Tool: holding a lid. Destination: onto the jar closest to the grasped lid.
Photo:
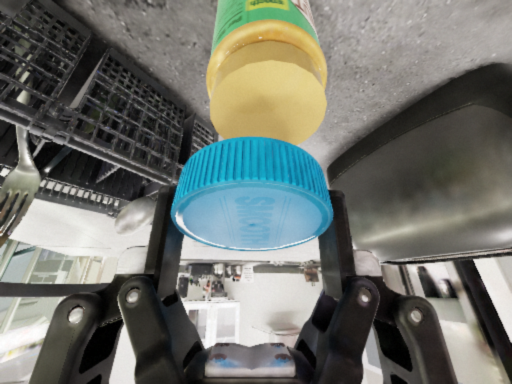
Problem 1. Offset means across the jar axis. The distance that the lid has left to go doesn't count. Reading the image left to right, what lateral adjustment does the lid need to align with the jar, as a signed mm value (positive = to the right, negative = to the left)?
+9.1 mm

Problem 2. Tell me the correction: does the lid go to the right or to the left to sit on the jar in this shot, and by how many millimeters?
To the right, 9.1 millimeters

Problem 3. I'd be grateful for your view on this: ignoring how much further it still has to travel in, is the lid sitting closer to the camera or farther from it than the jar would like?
farther

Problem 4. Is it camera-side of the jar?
No.

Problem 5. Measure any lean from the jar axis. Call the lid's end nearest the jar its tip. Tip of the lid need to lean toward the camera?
Yes

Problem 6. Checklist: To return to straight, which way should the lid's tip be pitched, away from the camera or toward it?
The tip should be pitched 9° toward the camera.

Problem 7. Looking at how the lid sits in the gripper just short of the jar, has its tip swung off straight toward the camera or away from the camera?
Its tip has swung 9° away from the camera.
